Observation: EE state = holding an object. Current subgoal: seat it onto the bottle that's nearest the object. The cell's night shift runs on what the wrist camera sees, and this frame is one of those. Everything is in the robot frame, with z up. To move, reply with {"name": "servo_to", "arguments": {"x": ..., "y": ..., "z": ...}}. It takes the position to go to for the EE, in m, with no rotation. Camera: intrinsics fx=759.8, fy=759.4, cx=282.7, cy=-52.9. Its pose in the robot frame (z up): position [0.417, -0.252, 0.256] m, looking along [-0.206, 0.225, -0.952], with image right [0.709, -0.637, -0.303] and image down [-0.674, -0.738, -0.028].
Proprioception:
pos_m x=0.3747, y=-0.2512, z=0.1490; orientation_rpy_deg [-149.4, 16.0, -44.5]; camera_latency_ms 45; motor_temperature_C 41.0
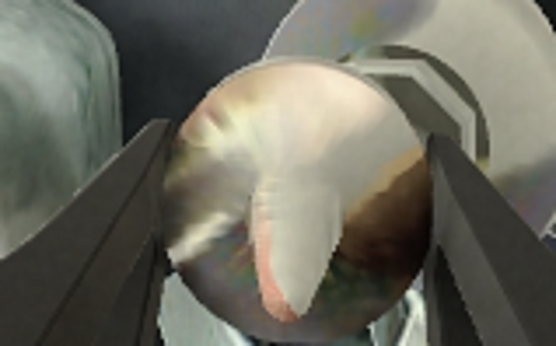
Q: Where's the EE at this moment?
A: x=0.3747, y=-0.2512, z=0.1490
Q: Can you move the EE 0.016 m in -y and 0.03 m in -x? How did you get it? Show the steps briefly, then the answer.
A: Now at x=0.3747, y=-0.2512, z=0.1490
Move by x=-0.0300, y=-0.0160, z=0.0000
x: 0.3747 - 0.0300 = 0.3447
y: -0.2512 - 0.0160 = -0.2672
z: 0.1490 + 0.0000 = 0.1490
Answer: {"name": "servo_to", "arguments": {"x": 0.3447, "y": -0.2672, "z": 0.1490}}
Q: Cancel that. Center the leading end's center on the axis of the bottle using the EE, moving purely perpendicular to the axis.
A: {"name": "servo_to", "arguments": {"x": 0.3823, "y": -0.2571, "z": 0.1490}}
